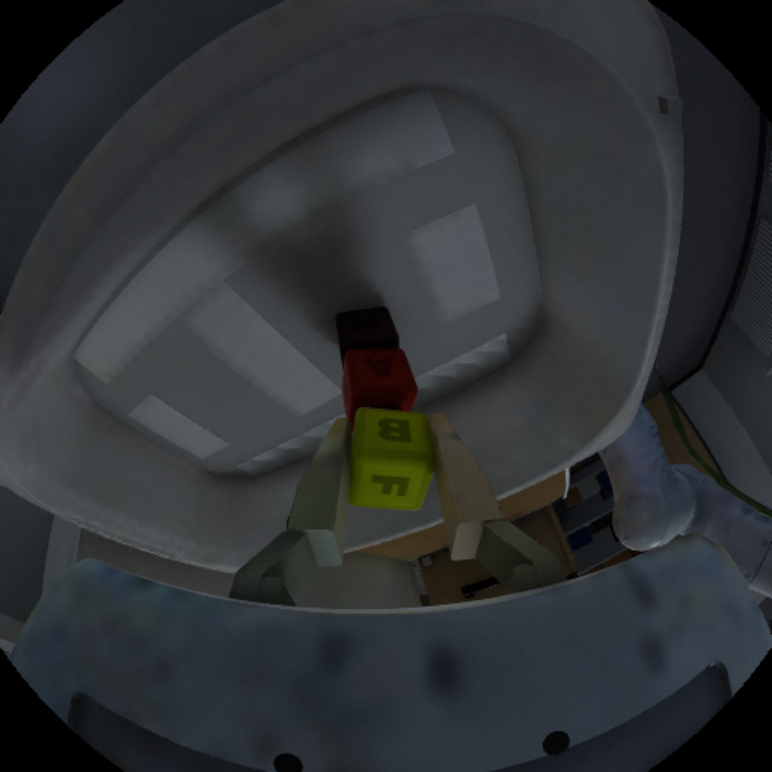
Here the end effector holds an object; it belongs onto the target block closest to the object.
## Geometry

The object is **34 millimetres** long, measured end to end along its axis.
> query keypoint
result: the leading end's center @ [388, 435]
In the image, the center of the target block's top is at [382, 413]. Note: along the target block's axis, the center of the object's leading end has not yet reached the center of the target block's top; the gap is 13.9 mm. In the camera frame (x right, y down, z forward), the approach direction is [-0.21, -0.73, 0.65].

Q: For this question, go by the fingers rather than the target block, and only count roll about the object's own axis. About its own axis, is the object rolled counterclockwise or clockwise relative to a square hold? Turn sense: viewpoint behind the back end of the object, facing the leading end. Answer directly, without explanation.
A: Clockwise
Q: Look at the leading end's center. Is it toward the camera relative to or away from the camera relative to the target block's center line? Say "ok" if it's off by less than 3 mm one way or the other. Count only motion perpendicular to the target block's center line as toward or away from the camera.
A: ok
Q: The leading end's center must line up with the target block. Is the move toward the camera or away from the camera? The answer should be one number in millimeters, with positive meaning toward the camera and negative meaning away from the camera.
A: -0.1
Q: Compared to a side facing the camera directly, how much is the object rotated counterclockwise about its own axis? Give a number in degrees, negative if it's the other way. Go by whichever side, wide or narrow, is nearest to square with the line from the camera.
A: -9
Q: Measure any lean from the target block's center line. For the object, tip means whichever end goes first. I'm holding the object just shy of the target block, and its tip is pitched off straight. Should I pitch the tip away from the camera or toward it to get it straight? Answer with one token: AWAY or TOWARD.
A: TOWARD
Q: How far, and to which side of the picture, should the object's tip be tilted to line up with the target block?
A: 8° to the left
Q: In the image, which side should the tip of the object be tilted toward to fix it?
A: Left
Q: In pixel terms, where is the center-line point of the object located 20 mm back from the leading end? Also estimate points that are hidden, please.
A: [389, 463]
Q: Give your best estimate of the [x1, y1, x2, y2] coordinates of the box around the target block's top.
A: [350, 391, 418, 433]
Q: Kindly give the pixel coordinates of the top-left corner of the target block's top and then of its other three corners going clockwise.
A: [355, 395], [418, 391], [405, 429], [350, 433]
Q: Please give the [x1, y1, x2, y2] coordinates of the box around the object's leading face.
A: [352, 404, 427, 461]
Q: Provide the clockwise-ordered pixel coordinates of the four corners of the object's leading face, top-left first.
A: [358, 404], [427, 411], [414, 461], [352, 456]
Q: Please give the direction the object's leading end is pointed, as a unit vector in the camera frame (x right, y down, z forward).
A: [-0.01, -0.50, 0.86]
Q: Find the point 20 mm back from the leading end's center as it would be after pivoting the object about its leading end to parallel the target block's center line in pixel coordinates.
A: [397, 470]
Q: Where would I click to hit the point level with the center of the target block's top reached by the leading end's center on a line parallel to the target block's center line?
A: [382, 413]
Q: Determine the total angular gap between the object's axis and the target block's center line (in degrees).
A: 21
